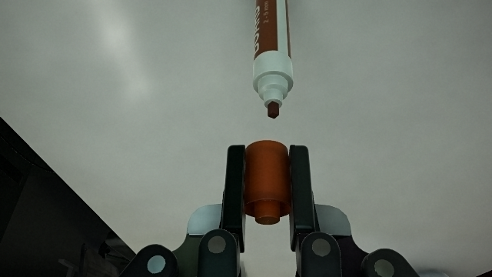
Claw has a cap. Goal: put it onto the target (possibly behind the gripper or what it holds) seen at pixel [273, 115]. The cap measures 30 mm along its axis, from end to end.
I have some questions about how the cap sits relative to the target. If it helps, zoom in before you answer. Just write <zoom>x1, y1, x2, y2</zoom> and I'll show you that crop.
<zoom>190, 80, 350, 240</zoom>
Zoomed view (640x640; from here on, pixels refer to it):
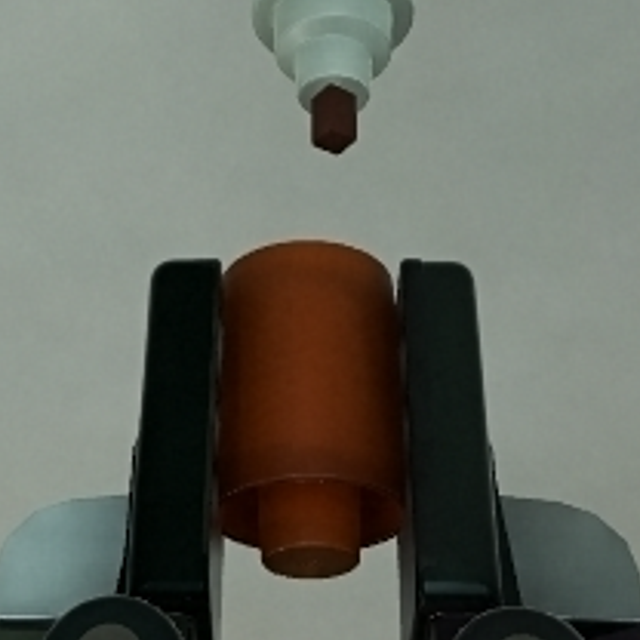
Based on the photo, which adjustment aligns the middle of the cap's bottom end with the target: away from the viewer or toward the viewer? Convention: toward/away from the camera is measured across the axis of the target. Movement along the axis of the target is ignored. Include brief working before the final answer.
Leading end at (306, 285), target at (334, 143)
Gap along the axis ≈ 11.1 mm
Pushed straight on, it lands at (306, 198)
Its miss has a component of 54.6 px away from the viewer
Scale that way ≈ 5.51 px/mm
Offset = 54.6 / 5.51 = 9.9 mm
Final answer: Toward
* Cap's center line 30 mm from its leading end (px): (310, 561)
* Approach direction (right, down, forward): [0.03, -0.84, 0.55]
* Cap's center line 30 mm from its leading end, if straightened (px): (306, 561)
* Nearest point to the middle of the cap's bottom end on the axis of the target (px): (335, 233)
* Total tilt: 1°
